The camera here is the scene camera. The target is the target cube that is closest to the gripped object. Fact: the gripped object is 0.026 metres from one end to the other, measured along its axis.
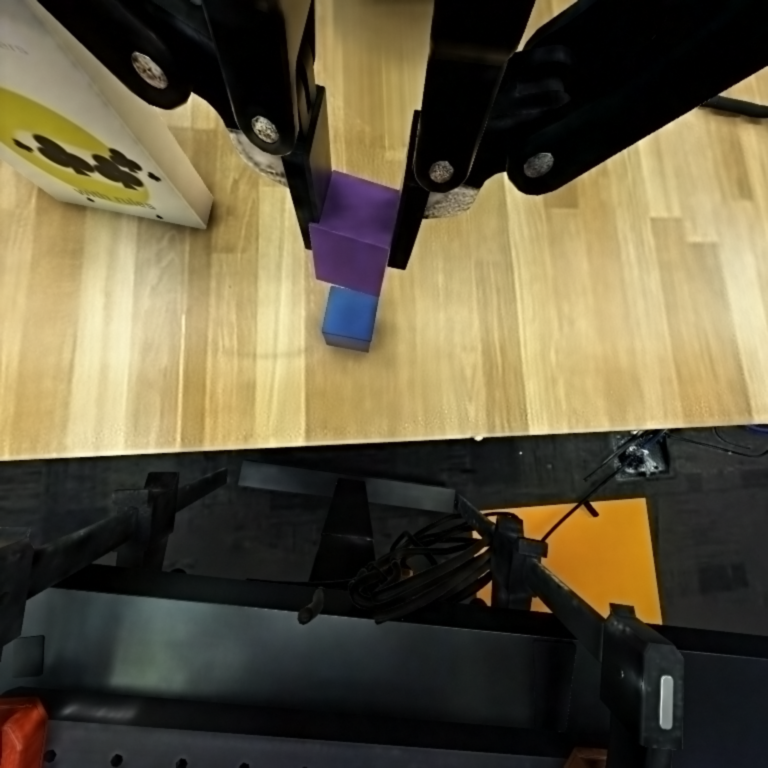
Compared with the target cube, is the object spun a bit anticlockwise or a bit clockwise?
clockwise
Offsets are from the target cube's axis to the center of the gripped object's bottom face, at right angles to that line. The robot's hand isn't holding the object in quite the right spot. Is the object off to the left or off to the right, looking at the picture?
It's off to the right.
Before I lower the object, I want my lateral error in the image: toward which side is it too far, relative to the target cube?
The right.
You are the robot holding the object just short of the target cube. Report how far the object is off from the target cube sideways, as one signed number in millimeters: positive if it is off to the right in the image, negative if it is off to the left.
+2.5 mm
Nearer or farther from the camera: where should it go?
nearer
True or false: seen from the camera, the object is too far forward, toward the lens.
False
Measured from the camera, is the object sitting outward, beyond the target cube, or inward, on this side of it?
Outward
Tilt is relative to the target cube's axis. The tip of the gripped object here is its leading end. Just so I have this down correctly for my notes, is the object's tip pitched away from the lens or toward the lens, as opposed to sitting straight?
Toward
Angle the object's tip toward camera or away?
away
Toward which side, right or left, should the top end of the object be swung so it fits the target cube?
left
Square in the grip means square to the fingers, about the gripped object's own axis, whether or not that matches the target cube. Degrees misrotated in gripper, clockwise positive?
+6°
